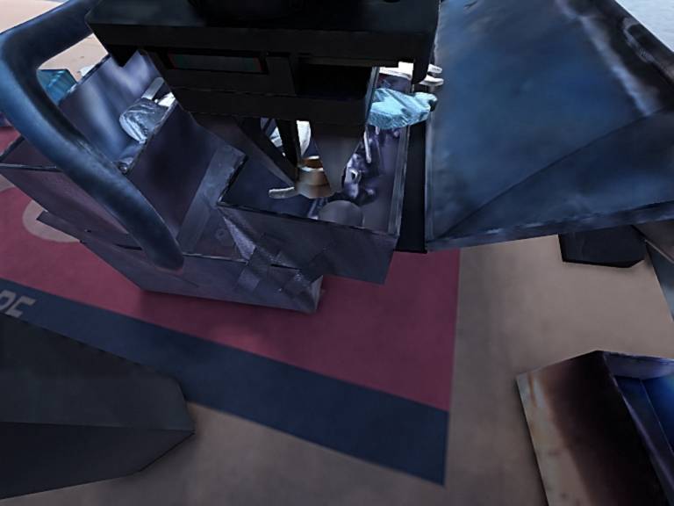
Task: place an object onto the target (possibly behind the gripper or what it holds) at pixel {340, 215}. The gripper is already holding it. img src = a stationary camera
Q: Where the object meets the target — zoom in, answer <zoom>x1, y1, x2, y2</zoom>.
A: <zoom>230, 120, 390, 280</zoom>
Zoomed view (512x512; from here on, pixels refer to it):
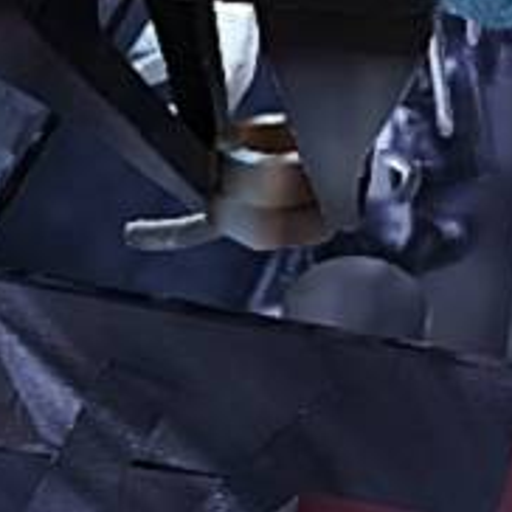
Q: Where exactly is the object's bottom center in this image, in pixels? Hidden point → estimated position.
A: [277, 217]
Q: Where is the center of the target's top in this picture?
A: [355, 305]
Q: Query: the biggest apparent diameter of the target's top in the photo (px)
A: 143
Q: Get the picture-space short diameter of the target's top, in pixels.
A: 108
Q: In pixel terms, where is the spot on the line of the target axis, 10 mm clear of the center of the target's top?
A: [356, 272]
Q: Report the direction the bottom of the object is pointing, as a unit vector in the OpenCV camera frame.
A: [-0.02, 0.75, 0.66]
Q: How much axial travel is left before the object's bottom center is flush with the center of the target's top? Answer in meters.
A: 0.0195 m
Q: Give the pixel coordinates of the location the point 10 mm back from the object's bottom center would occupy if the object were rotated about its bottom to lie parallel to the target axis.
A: [274, 177]
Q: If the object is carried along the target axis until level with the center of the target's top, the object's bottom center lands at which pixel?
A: [283, 285]
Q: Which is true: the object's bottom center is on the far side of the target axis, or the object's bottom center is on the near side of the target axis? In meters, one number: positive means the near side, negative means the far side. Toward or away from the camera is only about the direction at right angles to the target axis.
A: -0.0063
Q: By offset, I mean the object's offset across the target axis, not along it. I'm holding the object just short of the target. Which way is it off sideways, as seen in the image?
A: Left.
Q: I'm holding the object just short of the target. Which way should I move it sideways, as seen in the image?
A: Right.
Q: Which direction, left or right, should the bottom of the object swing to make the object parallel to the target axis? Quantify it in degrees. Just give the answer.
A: 1° right
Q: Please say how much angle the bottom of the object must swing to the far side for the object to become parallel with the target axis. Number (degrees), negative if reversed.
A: 15
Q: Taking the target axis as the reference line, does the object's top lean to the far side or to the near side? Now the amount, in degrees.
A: 15° to the far side
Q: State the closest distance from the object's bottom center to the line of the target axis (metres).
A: 0.0163
